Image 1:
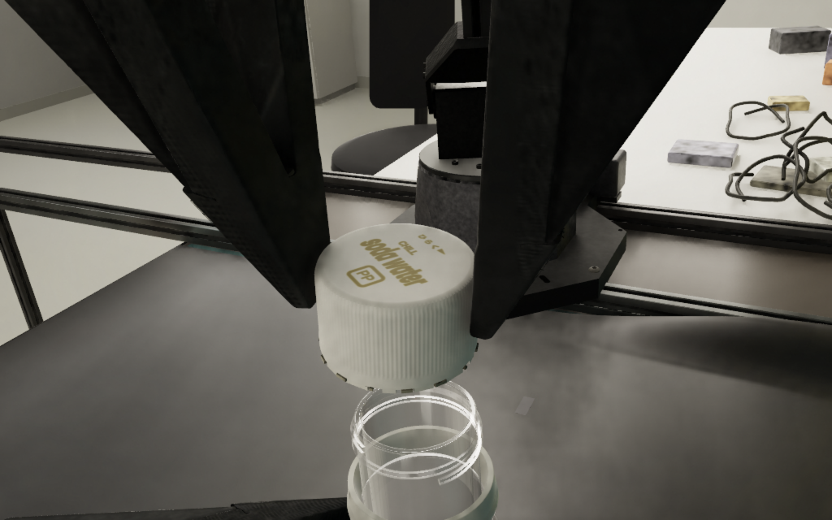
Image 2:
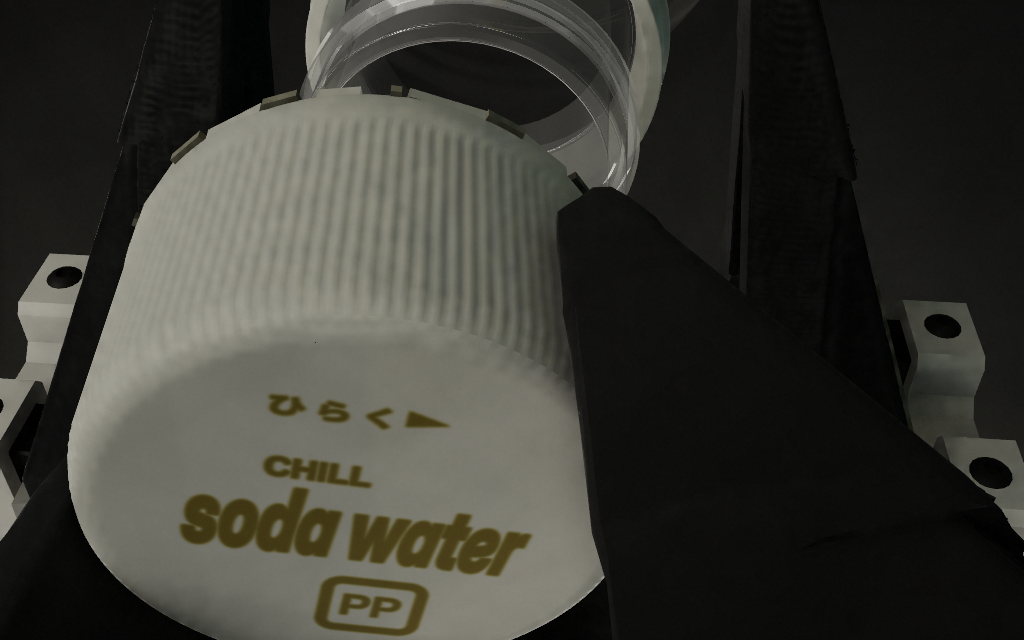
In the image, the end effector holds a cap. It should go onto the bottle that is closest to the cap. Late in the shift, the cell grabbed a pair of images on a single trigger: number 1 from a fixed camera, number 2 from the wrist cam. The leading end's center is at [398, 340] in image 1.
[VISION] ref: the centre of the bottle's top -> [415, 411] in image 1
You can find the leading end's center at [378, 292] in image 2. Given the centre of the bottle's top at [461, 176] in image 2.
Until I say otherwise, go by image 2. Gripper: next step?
Tilt the cap's back end 7° left, pivoting on its leading end. Move the cap 4 mm right. Then push it straight on.
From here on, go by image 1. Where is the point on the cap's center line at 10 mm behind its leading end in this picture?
[397, 298]
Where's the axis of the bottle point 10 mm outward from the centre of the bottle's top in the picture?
[411, 369]
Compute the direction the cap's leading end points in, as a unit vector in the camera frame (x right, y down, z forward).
[0.00, 0.85, 0.53]
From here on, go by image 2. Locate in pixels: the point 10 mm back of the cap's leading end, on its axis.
[369, 407]
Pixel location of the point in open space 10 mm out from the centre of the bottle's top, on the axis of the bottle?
[445, 259]
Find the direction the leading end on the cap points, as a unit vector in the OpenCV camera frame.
[-0.04, -0.67, 0.74]
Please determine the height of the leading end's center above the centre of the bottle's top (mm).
15
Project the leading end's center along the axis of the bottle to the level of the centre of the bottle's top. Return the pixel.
[411, 166]
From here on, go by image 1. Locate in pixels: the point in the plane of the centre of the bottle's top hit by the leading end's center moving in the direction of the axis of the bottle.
[404, 402]
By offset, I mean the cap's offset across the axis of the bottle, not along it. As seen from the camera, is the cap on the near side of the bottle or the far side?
far
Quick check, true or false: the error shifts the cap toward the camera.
False
